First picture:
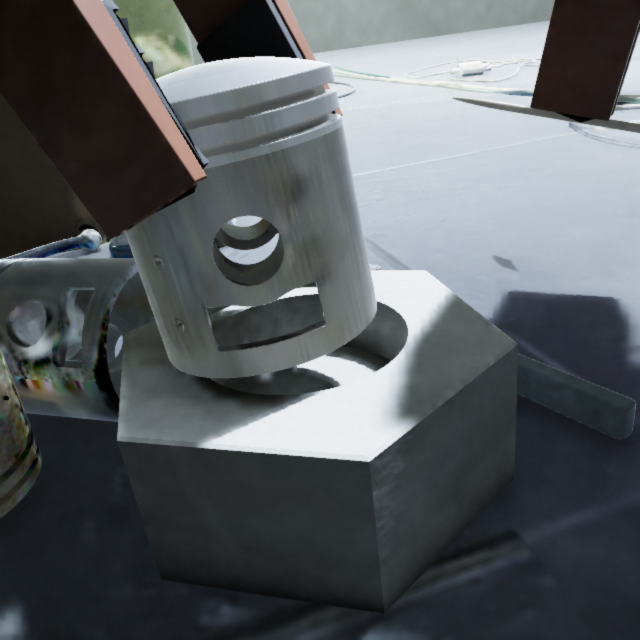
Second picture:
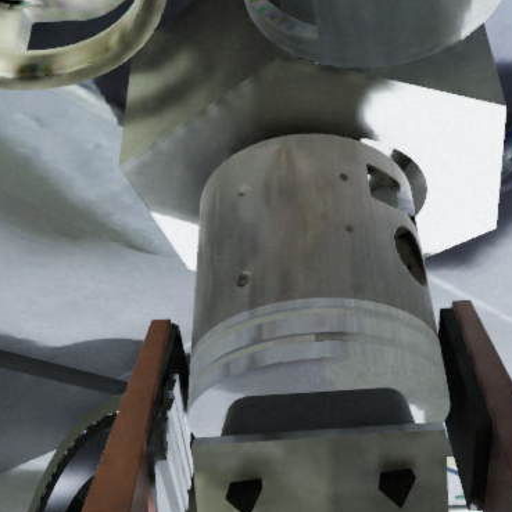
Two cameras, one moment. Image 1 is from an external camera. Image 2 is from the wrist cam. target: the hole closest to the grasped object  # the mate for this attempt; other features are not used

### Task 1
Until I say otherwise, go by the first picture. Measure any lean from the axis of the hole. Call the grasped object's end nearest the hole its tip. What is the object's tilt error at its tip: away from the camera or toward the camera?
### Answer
The tip is off by 3° toward the camera.
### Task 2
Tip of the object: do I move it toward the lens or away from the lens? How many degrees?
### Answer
Away from the lens, 3°
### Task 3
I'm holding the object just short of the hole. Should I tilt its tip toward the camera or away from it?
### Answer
Away from the camera.
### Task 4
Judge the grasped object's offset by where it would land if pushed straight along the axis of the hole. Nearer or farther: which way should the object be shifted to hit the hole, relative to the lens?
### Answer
Farther
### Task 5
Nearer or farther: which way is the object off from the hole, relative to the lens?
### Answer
Nearer
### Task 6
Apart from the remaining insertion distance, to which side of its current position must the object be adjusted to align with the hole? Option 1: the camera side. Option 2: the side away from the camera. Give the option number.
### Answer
2
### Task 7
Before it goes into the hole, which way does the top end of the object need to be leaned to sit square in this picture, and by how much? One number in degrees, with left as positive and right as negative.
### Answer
-5°
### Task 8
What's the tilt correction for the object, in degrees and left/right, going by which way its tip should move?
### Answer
5° left
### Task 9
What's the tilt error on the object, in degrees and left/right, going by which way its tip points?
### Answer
5° right
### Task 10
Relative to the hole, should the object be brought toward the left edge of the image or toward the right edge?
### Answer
It should be brought toward the right edge.
